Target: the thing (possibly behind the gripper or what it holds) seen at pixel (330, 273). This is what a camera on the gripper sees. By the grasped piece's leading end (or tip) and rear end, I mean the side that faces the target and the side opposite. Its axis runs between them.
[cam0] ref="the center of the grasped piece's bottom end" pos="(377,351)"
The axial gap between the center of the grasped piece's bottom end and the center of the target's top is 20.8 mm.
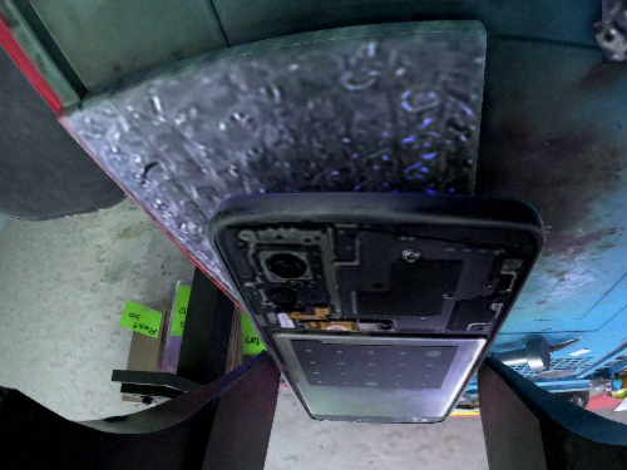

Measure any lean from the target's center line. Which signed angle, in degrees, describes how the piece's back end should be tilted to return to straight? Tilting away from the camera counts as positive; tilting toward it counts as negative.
+9°

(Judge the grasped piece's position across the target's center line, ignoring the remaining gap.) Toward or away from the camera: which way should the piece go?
Toward the camera

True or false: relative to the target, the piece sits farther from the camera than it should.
True

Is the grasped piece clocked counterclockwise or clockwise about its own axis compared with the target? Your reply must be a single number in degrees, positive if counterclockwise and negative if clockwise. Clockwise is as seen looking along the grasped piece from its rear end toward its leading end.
-7

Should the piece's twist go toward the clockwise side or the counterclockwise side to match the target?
counterclockwise

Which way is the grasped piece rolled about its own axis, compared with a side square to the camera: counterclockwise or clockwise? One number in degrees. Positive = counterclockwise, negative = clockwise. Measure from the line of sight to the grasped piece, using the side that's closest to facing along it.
+1

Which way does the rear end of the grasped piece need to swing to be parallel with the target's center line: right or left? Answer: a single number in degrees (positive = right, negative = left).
+1

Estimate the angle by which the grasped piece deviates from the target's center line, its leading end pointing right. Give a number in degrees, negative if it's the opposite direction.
+1

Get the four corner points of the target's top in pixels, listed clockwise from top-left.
(50,117), (490,25), (455,342), (287,345)

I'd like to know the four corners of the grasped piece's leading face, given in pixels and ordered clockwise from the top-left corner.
(203,192), (550,197), (445,411), (310,408)

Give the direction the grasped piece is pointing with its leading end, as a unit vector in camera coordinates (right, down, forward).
[0.02, -0.86, 0.51]

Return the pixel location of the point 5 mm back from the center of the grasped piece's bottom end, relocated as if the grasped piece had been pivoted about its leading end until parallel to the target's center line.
(376,364)

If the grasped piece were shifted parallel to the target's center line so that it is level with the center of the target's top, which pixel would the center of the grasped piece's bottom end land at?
(378,298)

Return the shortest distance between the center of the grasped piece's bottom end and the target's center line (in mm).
27
